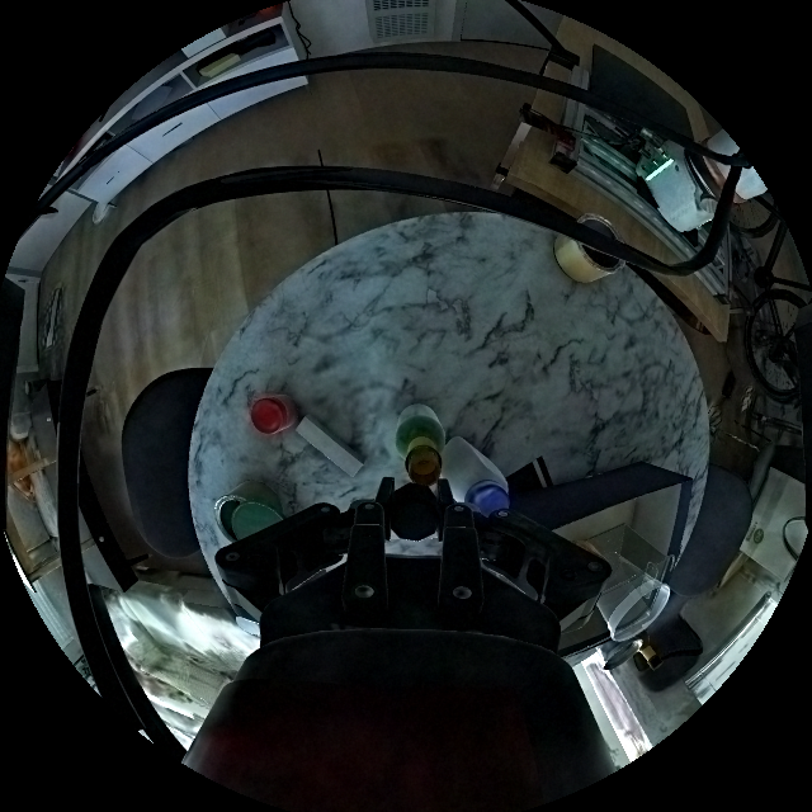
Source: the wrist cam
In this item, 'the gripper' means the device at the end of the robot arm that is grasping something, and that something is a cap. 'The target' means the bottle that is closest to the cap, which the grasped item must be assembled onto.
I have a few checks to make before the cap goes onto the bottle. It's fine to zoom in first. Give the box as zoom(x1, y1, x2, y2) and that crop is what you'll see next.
zoom(360, 420, 490, 550)
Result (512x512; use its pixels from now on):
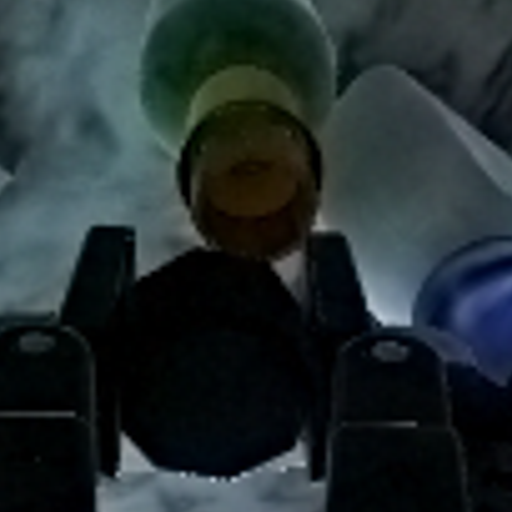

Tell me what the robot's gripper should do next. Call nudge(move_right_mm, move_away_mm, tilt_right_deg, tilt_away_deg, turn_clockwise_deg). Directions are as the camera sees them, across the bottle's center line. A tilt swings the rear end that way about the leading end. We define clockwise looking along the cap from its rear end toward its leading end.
nudge(8.1, -5.0, 1, -1, 0)
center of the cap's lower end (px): [212, 326]
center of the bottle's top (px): [255, 210]
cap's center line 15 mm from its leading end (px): [212, 378]
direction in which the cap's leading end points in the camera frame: [0.03, -0.16, 0.99]
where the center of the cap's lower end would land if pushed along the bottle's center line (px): [210, 241]
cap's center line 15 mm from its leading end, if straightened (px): [213, 376]
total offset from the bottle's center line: 0.0095 m
